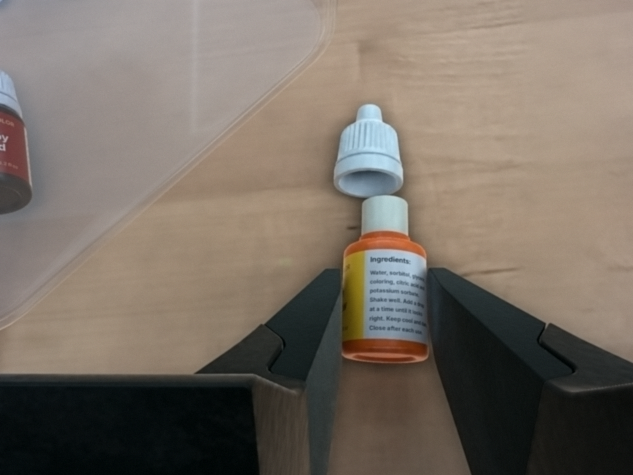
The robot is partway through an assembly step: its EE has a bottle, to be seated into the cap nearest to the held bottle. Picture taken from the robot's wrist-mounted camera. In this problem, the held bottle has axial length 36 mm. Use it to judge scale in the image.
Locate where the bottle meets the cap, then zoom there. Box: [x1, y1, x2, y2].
[280, 130, 520, 370]
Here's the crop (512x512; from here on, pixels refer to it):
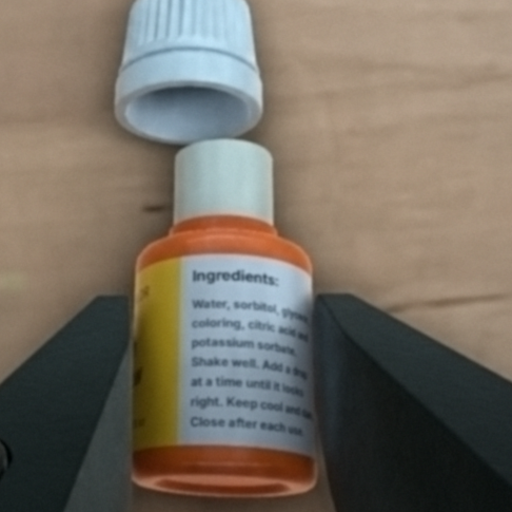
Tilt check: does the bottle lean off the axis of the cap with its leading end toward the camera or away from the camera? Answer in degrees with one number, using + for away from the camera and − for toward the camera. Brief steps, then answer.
If it were straight, the bottle would be seen about 67° from end-on
It's seen about 66° from end-on
Its tail end leans 67 - 66 = 1° toward the camera, so its leading end points away from the camera
Answer: 1
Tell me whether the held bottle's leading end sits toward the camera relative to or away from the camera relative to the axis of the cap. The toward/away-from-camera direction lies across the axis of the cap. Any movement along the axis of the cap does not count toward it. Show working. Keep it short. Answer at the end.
Leading end at (223,159), cap at (187,114)
Gap along the axis ≈ 6.5 mm
Pushed straight in, it lands at (223,107)
Its miss has a component of 6.7 px toward the camera
Scale that way ≈ 3.82 px/mm
Offset = 6.7 / 3.82 = 1.8 mm
Answer: toward
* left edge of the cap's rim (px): (125,114)
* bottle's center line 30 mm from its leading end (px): (222,426)
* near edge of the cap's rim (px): (187,85)
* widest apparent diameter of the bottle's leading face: 97 px
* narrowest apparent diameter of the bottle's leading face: 39 px
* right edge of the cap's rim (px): (250,114)
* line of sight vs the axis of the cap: 64°
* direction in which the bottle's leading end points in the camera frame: [0.05, -0.94, 0.35]
